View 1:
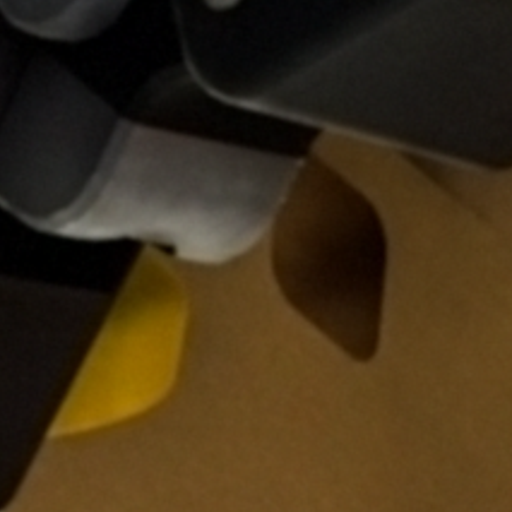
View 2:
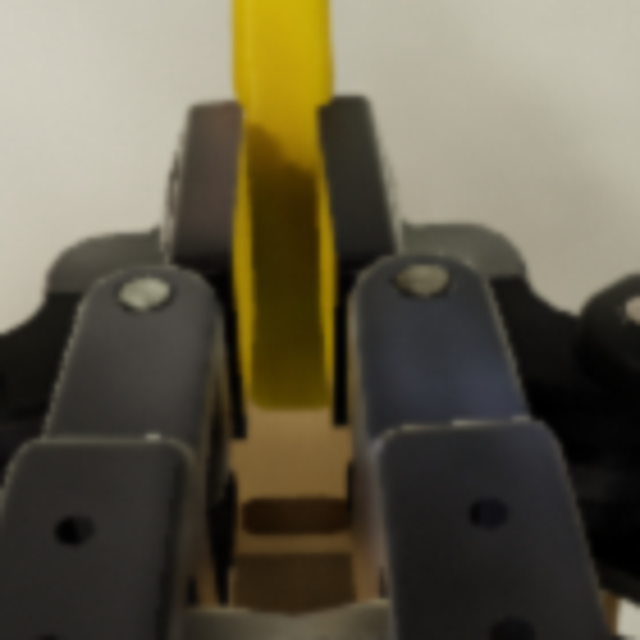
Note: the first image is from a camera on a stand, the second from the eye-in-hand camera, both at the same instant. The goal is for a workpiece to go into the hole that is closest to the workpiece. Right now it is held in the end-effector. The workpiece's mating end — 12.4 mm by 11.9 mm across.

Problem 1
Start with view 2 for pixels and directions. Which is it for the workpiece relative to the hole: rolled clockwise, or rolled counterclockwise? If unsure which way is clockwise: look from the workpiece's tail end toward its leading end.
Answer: clockwise
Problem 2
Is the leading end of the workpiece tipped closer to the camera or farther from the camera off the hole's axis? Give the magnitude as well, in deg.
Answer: 1° farther
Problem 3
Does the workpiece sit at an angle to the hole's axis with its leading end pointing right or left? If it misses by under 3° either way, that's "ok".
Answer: ok
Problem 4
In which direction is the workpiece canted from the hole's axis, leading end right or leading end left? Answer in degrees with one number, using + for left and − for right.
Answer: -1
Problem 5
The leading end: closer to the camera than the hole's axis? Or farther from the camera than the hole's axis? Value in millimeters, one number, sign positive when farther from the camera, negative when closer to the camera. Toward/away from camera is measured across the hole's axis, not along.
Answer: 0.3
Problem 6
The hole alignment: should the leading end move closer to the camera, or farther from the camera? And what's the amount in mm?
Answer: 0.3 mm closer
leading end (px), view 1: [151, 304]
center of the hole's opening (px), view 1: [328, 252]
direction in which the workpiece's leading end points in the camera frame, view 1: [0.77, -0.25, 0.59]
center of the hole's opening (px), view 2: [295, 515]
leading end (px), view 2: [295, 402]
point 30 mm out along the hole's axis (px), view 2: [292, 288]
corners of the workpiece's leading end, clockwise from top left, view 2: [257, 391], [339, 390], [336, 415], [247, 416]
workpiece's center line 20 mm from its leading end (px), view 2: [289, 246]
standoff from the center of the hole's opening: 15.2 mm
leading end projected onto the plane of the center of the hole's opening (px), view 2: [296, 514]
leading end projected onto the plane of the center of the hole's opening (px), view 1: [326, 254]
